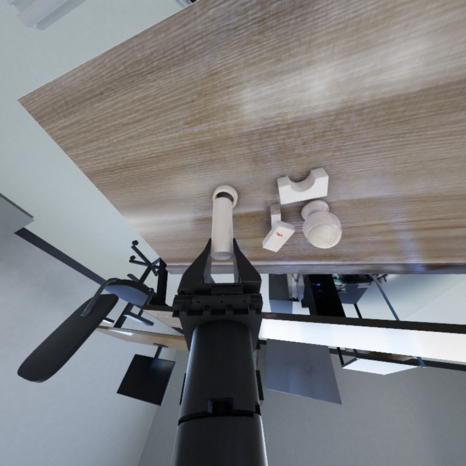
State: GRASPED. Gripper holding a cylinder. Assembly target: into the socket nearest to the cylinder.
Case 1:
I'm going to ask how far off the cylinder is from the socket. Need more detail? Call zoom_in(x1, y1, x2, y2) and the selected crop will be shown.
zoom_in(170, 170, 270, 270)
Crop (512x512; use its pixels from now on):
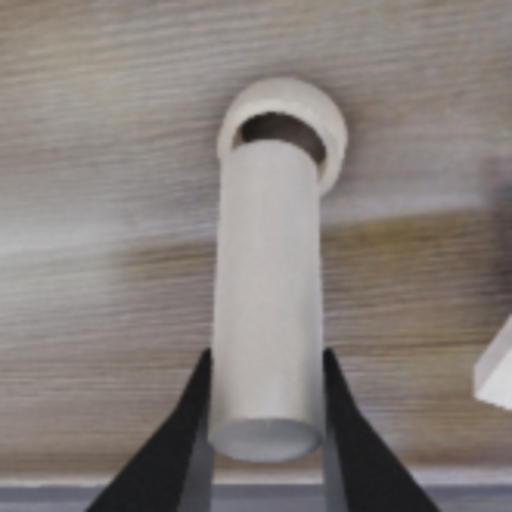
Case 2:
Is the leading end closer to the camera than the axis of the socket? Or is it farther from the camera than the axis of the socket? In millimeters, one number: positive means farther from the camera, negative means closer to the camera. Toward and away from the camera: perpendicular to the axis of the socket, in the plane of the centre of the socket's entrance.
-1.7
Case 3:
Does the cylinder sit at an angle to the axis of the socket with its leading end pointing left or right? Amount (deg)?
14° left
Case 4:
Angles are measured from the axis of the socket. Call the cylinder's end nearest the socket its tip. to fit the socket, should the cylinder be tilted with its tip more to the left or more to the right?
right
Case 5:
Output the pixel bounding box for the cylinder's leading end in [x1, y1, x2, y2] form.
[221, 140, 316, 205]
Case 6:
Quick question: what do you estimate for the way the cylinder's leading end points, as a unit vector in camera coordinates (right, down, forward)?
[-0.03, -0.85, 0.52]
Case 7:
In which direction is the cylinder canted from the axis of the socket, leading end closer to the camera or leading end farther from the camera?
Closer
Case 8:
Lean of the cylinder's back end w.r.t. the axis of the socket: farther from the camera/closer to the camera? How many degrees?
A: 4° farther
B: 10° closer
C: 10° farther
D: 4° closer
C
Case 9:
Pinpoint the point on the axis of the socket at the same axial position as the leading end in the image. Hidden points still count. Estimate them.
[270, 179]
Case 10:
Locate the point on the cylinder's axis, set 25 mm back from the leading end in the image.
[269, 236]
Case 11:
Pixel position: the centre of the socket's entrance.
[278, 156]
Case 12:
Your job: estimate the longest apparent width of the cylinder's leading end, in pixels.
95
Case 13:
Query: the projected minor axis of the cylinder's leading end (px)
65
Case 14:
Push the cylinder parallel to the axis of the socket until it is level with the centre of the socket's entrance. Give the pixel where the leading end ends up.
[277, 151]
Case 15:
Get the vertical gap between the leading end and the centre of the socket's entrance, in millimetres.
13.4
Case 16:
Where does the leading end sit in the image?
[269, 174]
